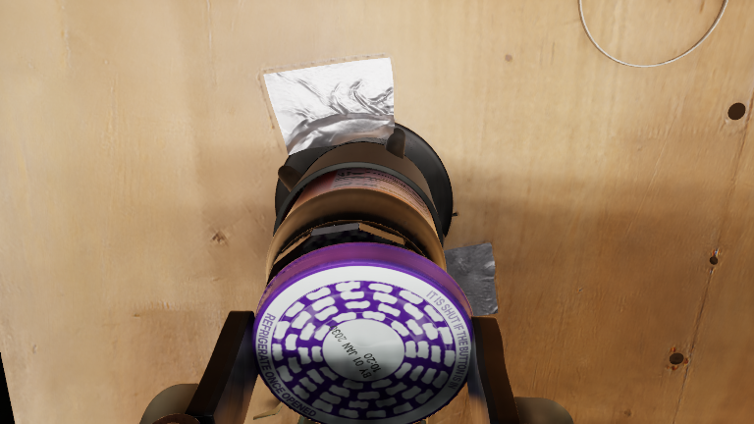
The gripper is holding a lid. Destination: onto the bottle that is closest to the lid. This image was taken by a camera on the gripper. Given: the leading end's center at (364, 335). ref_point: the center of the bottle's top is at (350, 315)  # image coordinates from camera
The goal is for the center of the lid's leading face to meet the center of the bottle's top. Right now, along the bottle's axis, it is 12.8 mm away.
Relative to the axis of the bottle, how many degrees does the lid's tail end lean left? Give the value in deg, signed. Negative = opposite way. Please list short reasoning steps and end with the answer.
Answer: Leading end at (364, 335)
10 mm back along its center line: (363, 358)
If it were straight, that would be at (363, 353)
The difference has a component of 0.1 px left
At about 3.45 px/mm, that's 0.1 / 3.45 = 0.0 mm
Its tail end leans asin(0.0 / 10) = 0° that way
=> 0
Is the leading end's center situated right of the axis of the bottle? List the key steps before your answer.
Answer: Leading end at (364, 335), bottle at (350, 315)
Gap along the axis ≈ 12.8 mm
Pushed straight on, it lands at (365, 315)
Its miss has a component of 15.6 px right
Scale that way ≈ 3.0 px/mm
Offset = 15.6 / 3.0 = 5.2 mm
=> yes
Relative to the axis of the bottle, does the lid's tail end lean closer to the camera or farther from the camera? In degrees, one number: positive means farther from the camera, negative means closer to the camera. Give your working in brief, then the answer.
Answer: Leading end at (364, 335)
10 mm back along its center line: (363, 358)
If it were straight, that would be at (363, 353)
The difference has a component of 5.7 px farther from the camera
At about 3.03 px/mm, that's 5.7 / 3.03 = 1.9 mm
Its tail end leans asin(1.9 / 10) = 11° that way, so its leading end points closer to the camera
=> 11
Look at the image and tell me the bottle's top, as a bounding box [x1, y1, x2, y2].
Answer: [259, 229, 440, 392]
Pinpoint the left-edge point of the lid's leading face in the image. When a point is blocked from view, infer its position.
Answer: (255, 326)
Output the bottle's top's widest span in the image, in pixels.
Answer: 181 px
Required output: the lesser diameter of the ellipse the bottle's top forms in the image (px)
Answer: 161 px
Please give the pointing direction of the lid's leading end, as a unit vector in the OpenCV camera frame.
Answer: [0.02, -0.45, 0.89]
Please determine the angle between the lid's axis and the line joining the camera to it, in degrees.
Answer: 41°
